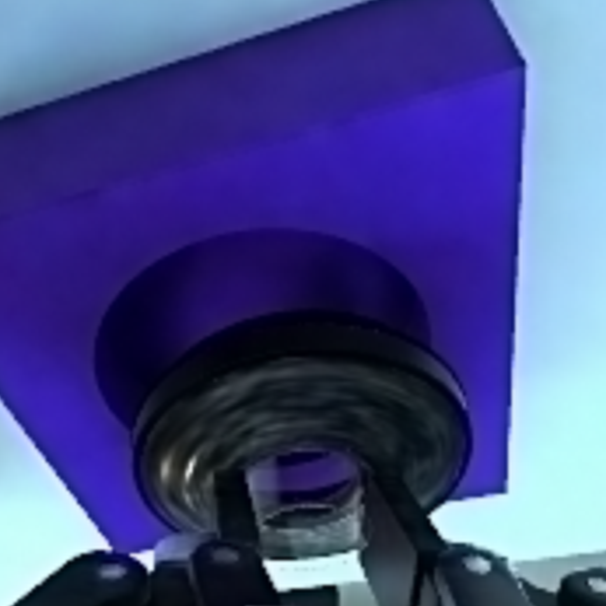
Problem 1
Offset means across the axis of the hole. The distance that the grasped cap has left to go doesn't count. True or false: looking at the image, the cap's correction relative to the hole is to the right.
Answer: False

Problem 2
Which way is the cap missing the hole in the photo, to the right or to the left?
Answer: It's missing it to the right.

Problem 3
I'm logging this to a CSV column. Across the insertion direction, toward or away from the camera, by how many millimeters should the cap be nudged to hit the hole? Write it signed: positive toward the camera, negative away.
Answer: 5.5

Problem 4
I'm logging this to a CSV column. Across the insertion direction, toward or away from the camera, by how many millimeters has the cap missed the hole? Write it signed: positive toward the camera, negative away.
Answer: -5.5

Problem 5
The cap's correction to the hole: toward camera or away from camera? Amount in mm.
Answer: Toward camera, 5.5 mm.
